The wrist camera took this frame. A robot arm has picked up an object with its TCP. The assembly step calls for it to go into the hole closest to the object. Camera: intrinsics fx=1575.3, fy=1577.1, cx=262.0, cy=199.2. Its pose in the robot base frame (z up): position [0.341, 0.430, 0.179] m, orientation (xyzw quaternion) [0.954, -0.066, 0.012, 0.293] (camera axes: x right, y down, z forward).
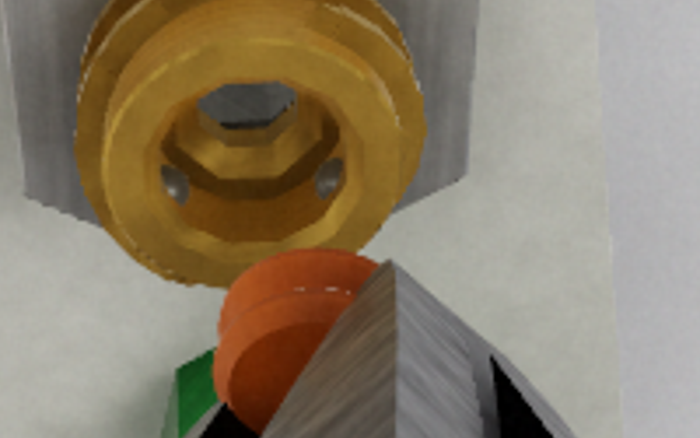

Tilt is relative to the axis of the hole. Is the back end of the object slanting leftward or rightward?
It slants leftward.
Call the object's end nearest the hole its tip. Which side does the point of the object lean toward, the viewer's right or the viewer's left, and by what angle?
The viewer's right, 6.7°
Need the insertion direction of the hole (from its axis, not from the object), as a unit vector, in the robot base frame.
[0.00, 0.00, -1.00]
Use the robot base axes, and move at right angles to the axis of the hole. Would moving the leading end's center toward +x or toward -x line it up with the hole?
-x
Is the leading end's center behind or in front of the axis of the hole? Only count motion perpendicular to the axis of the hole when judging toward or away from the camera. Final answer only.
Behind
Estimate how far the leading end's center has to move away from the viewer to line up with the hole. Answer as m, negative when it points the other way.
-0.003
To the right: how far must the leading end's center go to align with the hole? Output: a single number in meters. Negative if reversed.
-0.003
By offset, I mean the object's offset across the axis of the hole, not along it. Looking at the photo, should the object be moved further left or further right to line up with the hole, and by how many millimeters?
Further left, 3 mm
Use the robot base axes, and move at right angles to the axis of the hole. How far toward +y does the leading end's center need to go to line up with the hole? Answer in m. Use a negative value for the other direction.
0.003
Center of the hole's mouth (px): [253, 173]
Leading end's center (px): [319, 314]
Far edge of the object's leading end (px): [327, 390]
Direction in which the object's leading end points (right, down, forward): [0.05, -0.56, 0.82]
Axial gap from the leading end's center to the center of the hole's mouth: 0.012 m
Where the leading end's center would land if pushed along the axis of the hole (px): [302, 200]
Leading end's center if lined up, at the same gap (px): [265, 286]
